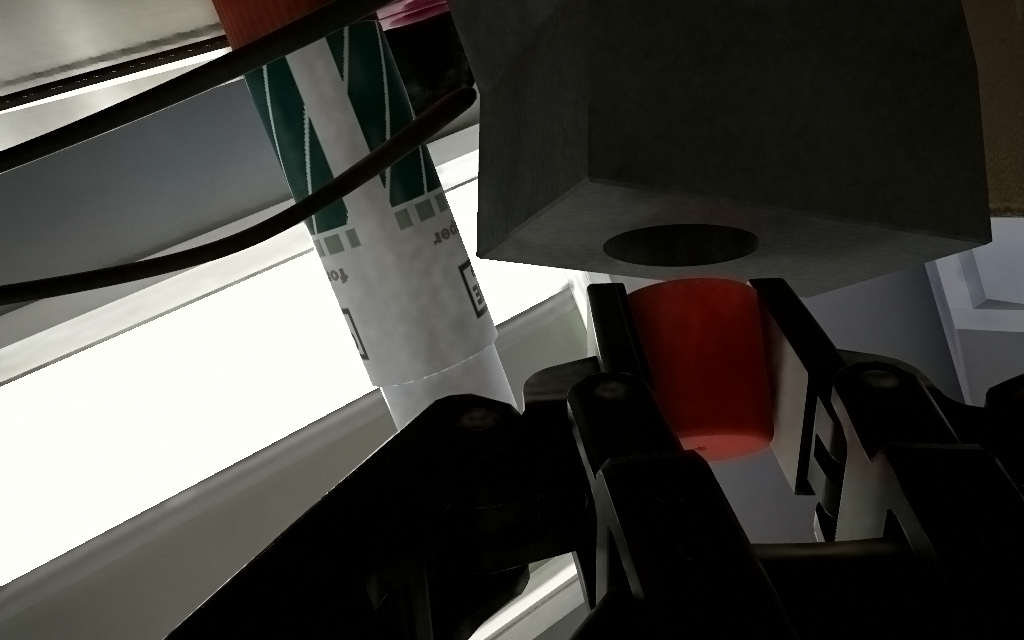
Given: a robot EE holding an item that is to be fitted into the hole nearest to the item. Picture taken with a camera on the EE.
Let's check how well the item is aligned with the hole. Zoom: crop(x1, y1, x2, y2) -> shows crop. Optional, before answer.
crop(460, 150, 870, 560)
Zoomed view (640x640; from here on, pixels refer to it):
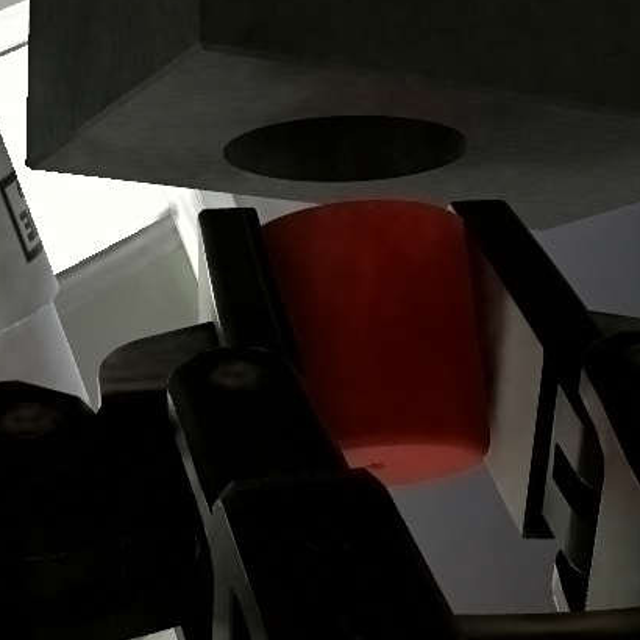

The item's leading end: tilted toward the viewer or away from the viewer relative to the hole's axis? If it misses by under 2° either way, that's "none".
Away

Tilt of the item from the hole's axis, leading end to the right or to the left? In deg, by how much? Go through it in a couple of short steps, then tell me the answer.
Leading end at (351, 242)
20 mm back along its center line: (369, 410)
If it were straight, that would be at (354, 415)
The difference has a component of 14.9 px to the right
At about 9.08 px/mm, that's 14.9 / 9.08 = 1.6 mm
Its tail end leans asin(1.6 / 20) = 5° that way, so its leading end points to the left
So: 5° left

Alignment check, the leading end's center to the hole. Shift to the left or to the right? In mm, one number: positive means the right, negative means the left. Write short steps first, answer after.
Leading end at (351, 242), hole at (344, 151)
Gap along the axis ≈ 11.0 mm
Pushed straight in, it lands at (349, 151)
Its miss has a component of 4.7 px to the right
Scale that way ≈ 8.66 px/mm
Offset = 4.7 / 8.66 = 0.5 mm
So: -0.5

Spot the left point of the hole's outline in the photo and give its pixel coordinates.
(222, 155)

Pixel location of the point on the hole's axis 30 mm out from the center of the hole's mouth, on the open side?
(349, 406)
